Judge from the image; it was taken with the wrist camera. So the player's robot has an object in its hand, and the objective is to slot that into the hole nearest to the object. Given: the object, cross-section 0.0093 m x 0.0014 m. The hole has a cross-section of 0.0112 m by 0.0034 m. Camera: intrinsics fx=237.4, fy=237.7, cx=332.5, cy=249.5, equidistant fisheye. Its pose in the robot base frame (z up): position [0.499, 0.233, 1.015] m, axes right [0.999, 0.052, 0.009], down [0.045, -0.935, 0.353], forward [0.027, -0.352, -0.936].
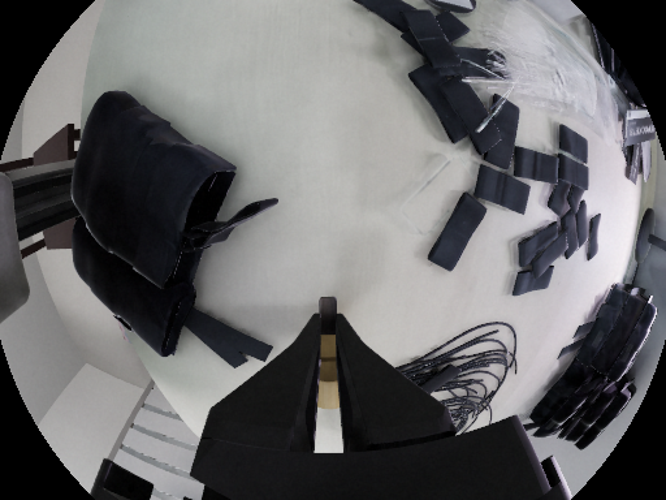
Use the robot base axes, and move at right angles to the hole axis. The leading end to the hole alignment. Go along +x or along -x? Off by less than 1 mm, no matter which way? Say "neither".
neither

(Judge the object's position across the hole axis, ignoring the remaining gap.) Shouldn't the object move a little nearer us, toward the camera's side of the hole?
No

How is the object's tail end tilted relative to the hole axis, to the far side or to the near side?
far side

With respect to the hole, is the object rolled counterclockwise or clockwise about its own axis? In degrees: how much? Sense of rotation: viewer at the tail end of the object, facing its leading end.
3 degrees clockwise

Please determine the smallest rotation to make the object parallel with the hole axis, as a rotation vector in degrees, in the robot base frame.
[12, 1, 0]

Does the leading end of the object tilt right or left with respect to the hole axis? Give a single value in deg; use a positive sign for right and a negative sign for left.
0

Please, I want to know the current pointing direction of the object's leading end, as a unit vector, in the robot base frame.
[0.06, -0.97, 0.21]

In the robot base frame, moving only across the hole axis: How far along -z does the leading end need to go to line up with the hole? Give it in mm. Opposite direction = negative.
3.0

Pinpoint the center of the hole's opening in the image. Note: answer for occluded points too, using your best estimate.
[329, 359]

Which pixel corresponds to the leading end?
[328, 334]

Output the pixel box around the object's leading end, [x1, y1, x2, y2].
[318, 333, 337, 334]

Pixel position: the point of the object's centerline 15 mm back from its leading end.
[327, 306]

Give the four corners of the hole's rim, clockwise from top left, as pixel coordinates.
[319, 357], [338, 357], [339, 361], [319, 361]

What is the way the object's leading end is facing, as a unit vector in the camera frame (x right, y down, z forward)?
[0.01, 0.99, 0.14]

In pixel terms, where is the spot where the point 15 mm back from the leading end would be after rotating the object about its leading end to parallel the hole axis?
[327, 310]

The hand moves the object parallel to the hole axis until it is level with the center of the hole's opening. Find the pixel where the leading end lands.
[328, 363]
